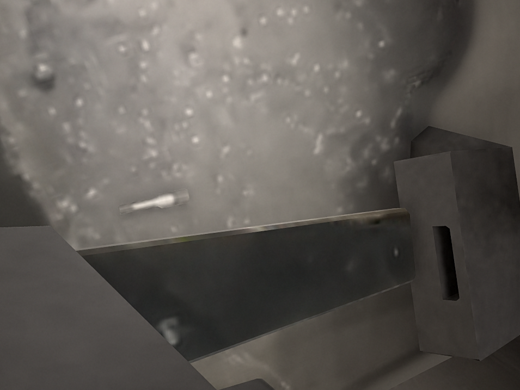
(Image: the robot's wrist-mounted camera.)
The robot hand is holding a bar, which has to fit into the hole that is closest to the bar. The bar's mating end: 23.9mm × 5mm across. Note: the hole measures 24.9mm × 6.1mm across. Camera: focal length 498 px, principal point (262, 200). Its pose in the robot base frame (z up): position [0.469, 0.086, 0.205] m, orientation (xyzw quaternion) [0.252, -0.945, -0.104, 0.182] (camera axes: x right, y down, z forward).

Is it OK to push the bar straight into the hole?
Not yet. Move the bar 9.7 mm down in the image and 0.8 mm towards the camera. Then push it straight in.
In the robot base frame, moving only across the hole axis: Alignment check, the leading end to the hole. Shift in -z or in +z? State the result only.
+z
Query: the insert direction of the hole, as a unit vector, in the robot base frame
[-0.82, -0.40, -0.41]
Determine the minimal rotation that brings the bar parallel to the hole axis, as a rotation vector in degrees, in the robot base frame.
[0, 0, 1]
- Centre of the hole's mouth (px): (445, 263)
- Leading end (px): (407, 243)
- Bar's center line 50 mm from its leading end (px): (295, 272)
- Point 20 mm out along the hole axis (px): (412, 275)
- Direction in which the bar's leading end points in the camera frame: [0.75, -0.09, 0.65]
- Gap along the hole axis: 15.5 mm
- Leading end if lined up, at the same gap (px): (420, 272)
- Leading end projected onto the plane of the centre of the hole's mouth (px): (433, 236)
